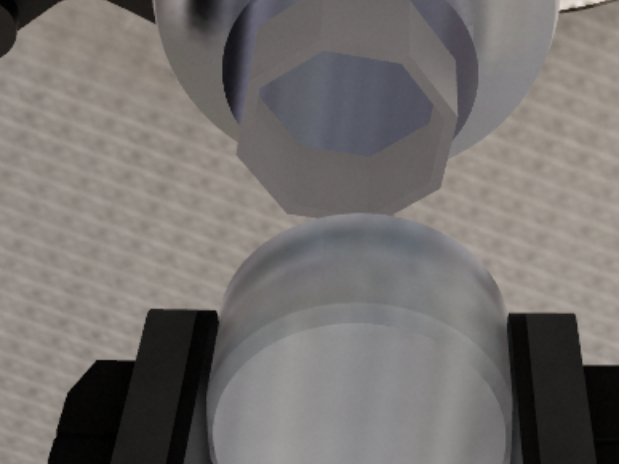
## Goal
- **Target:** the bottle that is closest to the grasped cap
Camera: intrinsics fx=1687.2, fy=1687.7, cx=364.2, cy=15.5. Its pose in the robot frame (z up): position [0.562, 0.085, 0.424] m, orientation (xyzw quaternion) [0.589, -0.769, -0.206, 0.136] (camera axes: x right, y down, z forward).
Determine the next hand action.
Move the grasped cap 3.5 mm to the left and 11.6 mm toward the viewer. Then guide it straight on.

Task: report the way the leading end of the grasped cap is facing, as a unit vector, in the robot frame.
[-0.01, 0.01, -1.00]

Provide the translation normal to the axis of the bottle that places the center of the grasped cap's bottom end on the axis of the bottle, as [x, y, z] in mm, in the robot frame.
[12.1, -0.5, 0.0]

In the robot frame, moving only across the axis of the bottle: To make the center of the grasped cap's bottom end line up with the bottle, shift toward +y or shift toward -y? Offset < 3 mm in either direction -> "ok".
ok

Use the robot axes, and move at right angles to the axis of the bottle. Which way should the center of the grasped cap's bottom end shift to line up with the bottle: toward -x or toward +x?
+x
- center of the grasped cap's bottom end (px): (363, 334)
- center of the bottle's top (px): (345, 136)
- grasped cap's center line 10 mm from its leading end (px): (361, 396)
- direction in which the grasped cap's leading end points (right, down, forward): [0.03, -0.47, 0.88]
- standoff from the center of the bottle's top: 20.8 mm
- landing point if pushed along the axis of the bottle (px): (369, 220)
